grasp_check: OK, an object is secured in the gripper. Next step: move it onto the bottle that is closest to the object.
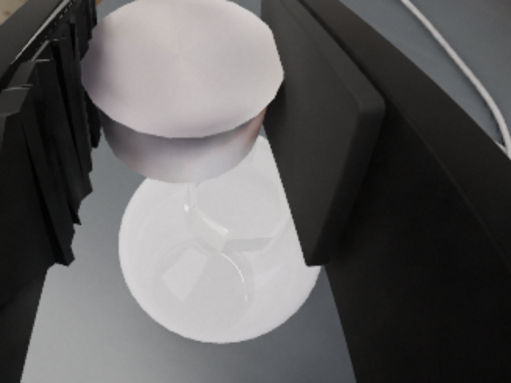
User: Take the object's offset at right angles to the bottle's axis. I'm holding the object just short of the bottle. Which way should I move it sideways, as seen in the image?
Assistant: Right.
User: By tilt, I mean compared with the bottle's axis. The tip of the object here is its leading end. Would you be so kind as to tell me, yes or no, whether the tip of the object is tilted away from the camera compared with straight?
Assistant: No
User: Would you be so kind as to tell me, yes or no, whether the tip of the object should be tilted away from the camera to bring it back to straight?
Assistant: Yes
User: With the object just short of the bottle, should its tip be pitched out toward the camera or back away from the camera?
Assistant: Back away from the camera
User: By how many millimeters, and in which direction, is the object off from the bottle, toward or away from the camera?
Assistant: 6.7 mm away from the camera
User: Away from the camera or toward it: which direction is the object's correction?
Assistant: Toward the camera.
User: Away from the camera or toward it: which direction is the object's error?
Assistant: Away from the camera.
